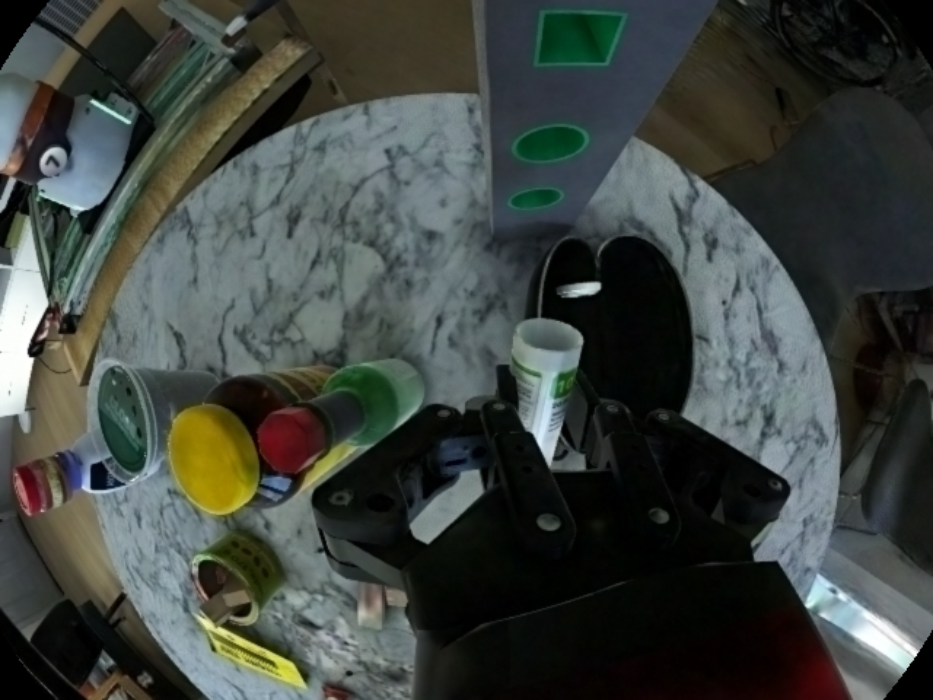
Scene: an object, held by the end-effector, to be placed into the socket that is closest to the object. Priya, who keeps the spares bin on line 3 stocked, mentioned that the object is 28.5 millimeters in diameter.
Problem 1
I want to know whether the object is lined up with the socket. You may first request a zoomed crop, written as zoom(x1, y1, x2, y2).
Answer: zoom(270, 60, 700, 490)
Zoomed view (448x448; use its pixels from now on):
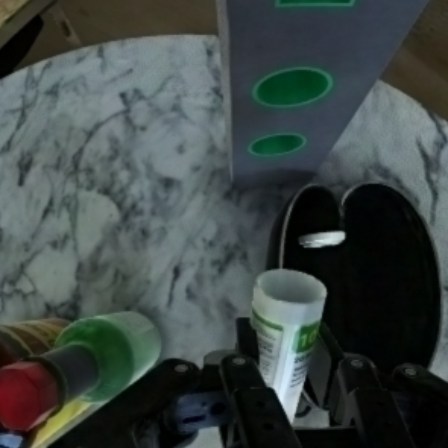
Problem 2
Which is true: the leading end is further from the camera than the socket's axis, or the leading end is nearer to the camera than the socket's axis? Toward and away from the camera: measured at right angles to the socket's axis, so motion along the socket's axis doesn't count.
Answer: Further
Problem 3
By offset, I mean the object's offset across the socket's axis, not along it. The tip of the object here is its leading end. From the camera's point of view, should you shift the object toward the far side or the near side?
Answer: The near side
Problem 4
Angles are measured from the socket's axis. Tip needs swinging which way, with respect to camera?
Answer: Away from the camera.
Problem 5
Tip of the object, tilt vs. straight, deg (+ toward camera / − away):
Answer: 28°
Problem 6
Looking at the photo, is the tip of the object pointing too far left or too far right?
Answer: It's pointing too far right.
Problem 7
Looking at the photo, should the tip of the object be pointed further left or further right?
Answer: It should be pointed further left.
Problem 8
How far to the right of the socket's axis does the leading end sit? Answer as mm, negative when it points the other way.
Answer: -14.7
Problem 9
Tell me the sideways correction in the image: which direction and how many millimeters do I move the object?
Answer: Right, 14.7 mm
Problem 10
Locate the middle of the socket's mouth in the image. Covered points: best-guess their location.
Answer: (292, 88)
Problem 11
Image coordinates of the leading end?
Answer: (291, 285)
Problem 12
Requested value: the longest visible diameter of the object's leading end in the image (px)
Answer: 72
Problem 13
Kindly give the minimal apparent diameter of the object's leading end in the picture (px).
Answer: 33
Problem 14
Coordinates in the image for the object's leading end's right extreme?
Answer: (326, 290)
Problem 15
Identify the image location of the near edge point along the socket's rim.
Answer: (290, 70)
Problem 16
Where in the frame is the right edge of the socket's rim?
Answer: (328, 83)
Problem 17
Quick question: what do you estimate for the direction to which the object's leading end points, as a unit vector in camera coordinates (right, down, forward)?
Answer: [0.05, -0.85, -0.52]
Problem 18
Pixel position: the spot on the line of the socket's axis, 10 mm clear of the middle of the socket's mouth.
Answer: (297, 109)
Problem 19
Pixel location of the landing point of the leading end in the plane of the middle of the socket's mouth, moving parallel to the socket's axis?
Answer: (259, 97)
